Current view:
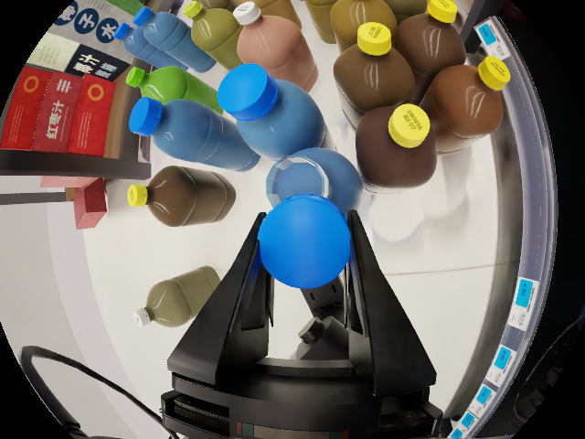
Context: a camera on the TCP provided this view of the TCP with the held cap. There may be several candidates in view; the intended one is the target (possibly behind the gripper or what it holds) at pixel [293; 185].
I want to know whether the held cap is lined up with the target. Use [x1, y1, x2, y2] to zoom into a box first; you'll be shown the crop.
[170, 110, 460, 400]
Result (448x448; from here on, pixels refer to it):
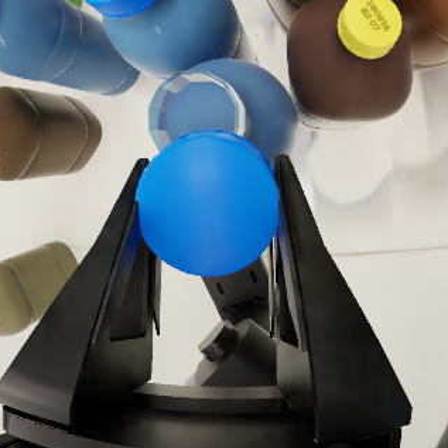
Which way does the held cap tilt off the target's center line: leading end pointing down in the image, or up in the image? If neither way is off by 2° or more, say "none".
Up
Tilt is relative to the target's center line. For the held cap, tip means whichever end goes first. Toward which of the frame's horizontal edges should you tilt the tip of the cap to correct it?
Toward the bottom edge
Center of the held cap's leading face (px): x=211, y=195
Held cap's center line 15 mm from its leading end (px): x=207, y=207
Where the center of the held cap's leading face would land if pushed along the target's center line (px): x=219, y=190
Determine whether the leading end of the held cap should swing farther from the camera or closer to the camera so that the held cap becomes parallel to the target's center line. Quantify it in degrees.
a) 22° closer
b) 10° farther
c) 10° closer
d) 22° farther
c
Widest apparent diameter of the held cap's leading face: 130 px
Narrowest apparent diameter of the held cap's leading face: 126 px
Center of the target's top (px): x=191, y=117
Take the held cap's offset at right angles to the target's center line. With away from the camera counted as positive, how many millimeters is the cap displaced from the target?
-8.5 mm
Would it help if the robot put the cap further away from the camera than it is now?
Yes
